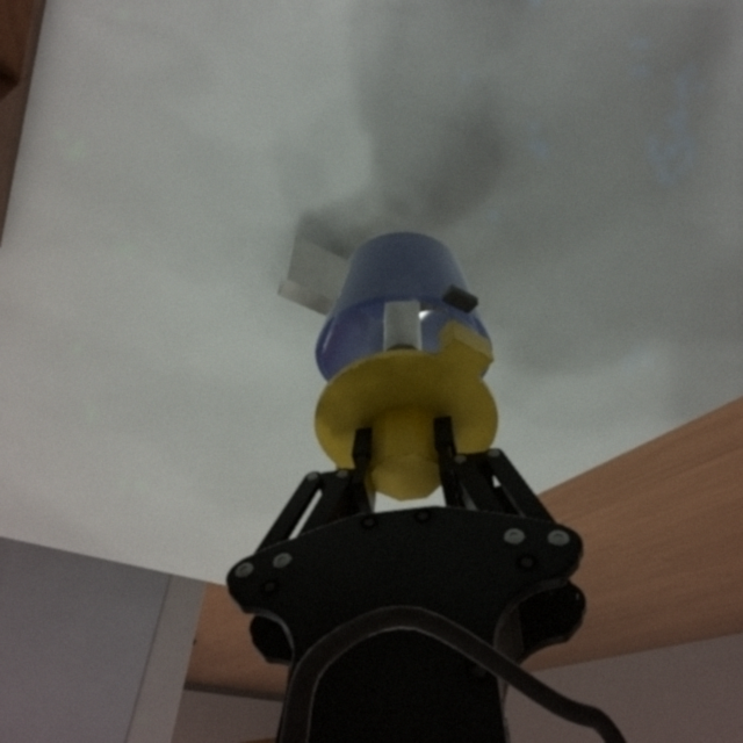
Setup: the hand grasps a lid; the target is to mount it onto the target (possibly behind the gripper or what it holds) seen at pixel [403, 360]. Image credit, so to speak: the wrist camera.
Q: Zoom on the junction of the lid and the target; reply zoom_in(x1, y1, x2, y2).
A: zoom_in(210, 240, 510, 540)
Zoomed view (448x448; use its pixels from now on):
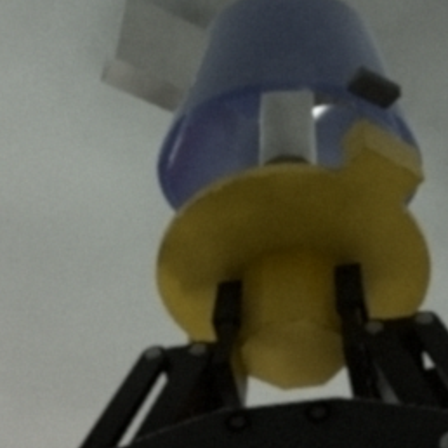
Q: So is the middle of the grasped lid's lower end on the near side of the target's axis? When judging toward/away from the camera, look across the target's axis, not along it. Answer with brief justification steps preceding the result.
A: Leading end at [291, 249], target at [289, 180]
Gap along the axis ≈ 10.6 mm
Pushed straight on, it lands at [291, 217]
Its miss has a component of 37.3 px to the far side
Scale that way ≈ 2.39 px/mm
Offset = 37.3 / 2.39 = 15.6 mm
Final answer: No
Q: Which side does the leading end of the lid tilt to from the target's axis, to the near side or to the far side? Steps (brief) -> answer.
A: Leading end at [291, 249]
30 mm back along its center line: [294, 335]
If it were straight, that would be at [292, 351]
The difference has a component of 12.8 px to the near side
At about 2.08 px/mm, that's 12.8 / 2.08 = 6.2 mm
Its rear end leans asin(6.2 / 30) = 12° that way, so its leading end points to the far side
Final answer: Far side
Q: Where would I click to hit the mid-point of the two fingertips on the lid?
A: [295, 298]
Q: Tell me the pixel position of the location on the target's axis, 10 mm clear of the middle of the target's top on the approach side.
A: [289, 210]
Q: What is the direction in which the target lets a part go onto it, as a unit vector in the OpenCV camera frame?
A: [0.03, -0.77, 0.64]
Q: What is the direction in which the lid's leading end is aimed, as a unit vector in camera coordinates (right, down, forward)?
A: [0.03, -0.62, 0.78]
